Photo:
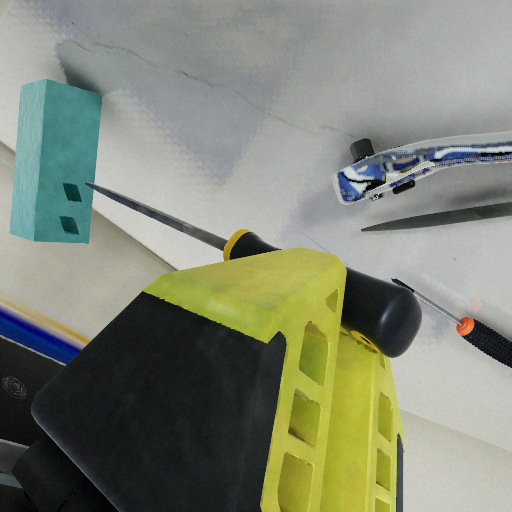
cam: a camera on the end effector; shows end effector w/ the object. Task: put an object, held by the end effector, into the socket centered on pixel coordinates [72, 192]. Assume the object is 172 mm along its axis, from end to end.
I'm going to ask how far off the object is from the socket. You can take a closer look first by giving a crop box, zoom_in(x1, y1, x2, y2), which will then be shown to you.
zoom_in(10, 130, 110, 230)
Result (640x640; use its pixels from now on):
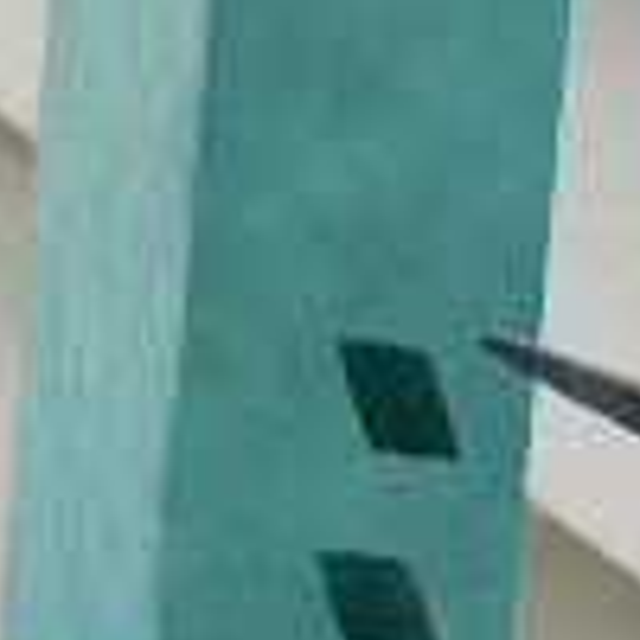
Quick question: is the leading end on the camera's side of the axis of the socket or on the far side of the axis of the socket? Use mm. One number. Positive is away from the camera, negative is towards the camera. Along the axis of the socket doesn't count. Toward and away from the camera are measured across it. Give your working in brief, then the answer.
Leading end at (486, 338), socket at (399, 400)
Gap along the axis ≈ 24.6 mm
Pushed straight in, it lands at (344, 325)
Its miss has a component of 59.3 px towards the camera
Scale that way ≈ 12.32 px/mm
Offset = 59.3 / 12.32 = 4.8 mm
Answer: -4.8
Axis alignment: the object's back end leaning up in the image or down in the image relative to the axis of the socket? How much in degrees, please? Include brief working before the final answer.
Leading end at (486, 338)
20 mm back along its center line: (605, 392)
If it were straight, that would be at (618, 350)
The difference has a component of 43.0 px down in the image
At about 14.47 px/mm, that's 43.0 / 14.47 = 3.0 mm
Its back end leans asin(3.0 / 20) = 9° that way, so its leading end points up in the image
Answer: 9° down
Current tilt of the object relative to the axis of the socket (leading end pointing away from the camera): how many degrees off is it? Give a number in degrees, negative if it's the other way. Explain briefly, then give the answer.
Leading end at (486, 338)
20 mm back along its center line: (605, 392)
If it were straight, that would be at (618, 350)
The difference has a component of 8.4 px towards the camera
At about 13.43 px/mm, that's 8.4 / 13.43 = 0.6 mm
Its back end leans asin(0.6 / 20) = 2° that way, so its leading end points away from the camera
Answer: 2
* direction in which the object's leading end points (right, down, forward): [-0.67, -0.30, 0.68]
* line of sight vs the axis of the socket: 24°
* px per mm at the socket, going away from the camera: 12.1
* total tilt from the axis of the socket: 9°
